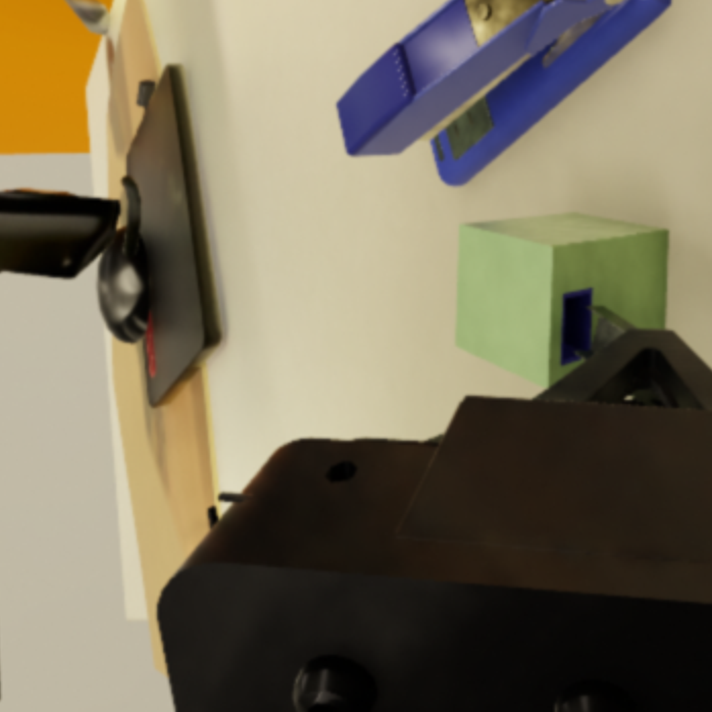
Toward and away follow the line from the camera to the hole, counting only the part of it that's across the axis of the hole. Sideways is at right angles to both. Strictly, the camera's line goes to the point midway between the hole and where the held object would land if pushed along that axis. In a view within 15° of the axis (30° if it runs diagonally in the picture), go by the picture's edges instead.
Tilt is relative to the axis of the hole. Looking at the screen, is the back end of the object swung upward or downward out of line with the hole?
downward

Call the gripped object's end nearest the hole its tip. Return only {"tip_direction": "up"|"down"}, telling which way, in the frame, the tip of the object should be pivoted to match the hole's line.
{"tip_direction": "down"}

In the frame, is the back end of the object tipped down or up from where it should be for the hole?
down

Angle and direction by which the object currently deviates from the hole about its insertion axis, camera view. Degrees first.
8° clockwise

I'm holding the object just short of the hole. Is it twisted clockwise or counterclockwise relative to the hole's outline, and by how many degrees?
Clockwise, 8 degrees.
